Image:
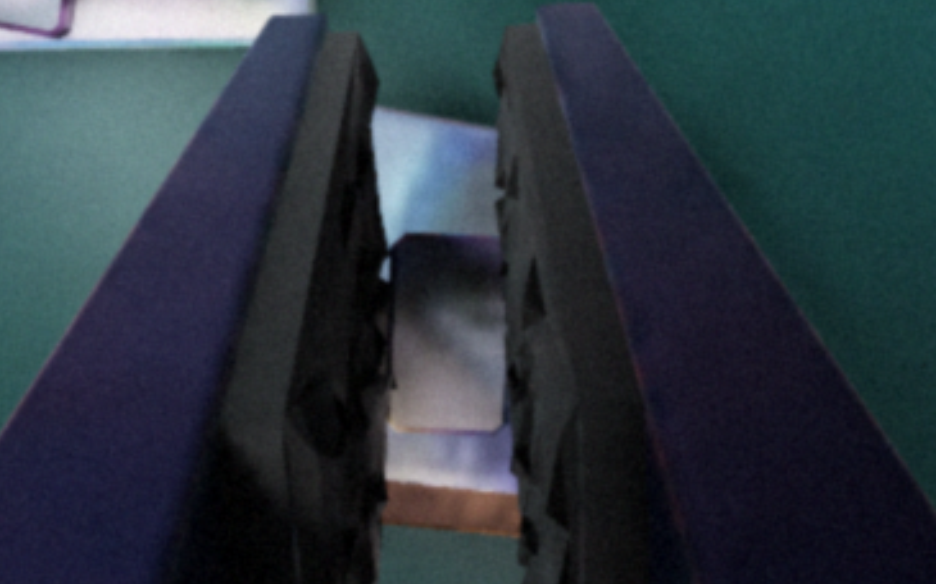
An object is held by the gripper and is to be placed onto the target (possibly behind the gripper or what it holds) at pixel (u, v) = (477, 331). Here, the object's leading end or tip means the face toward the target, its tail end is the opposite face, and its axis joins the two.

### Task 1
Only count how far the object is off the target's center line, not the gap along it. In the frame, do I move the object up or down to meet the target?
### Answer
down
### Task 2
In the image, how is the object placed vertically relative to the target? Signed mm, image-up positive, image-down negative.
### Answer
+3.0 mm
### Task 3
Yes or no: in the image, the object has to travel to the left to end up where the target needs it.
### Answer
No
